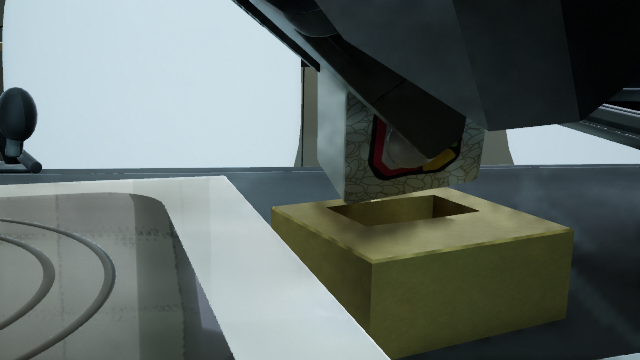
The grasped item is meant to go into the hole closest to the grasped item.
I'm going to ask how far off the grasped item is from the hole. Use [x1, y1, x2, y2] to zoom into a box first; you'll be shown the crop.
[220, 0, 570, 350]
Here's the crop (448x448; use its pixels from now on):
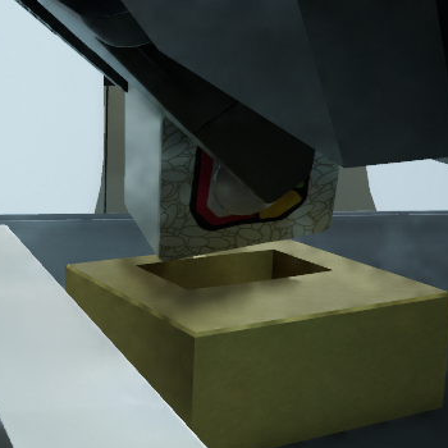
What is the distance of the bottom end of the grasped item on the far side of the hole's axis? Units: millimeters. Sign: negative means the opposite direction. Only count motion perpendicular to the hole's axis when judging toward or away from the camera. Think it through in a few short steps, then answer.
Leading end at (225, 220), hole at (234, 267)
Gap along the axis ≈ 12.4 mm
Pushed straight in, it lands at (223, 280)
Its miss has a component of 13.4 px closer to the camera
Scale that way ≈ 1.23 px/mm
Offset = 13.4 / 1.23 = 10.9 mm
Answer: -10.9
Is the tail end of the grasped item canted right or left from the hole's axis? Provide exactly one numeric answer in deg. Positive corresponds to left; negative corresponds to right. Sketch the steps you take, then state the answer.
Leading end at (225, 220)
10 mm back along its center line: (228, 177)
If it were straight, that would be at (228, 171)
The difference has a component of 1.1 px right
At about 5.15 px/mm, that's 1.1 / 5.15 = 0.2 mm
Its tail end leans asin(0.2 / 10) = 1° that way, so its leading end points left
Answer: -1
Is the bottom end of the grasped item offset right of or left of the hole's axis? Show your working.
Leading end at (225, 220), hole at (234, 267)
Gap along the axis ≈ 12.4 mm
Pushed straight in, it lands at (223, 280)
Its miss has a component of 10.7 px left
Scale that way ≈ 4.85 px/mm
Offset = 10.7 / 4.85 = 2.2 mm
Answer: Left
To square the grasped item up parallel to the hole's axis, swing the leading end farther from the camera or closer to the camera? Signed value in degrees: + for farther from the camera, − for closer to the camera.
-20
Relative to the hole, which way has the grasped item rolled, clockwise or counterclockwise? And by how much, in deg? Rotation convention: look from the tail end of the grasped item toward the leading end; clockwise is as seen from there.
Clockwise, 10°
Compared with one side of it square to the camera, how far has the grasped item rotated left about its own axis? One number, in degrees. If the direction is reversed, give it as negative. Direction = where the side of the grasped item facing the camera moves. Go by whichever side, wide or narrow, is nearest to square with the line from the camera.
-26
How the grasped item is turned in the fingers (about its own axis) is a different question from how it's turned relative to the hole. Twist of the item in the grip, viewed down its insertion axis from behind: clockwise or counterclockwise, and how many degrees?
Clockwise 11°
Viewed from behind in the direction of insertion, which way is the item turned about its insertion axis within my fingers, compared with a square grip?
Clockwise
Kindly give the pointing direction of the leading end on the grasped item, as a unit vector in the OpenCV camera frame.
[0.00, 0.84, 0.54]
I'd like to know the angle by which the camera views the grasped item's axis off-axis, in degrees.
58°
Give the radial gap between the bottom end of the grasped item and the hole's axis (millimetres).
11.1 mm
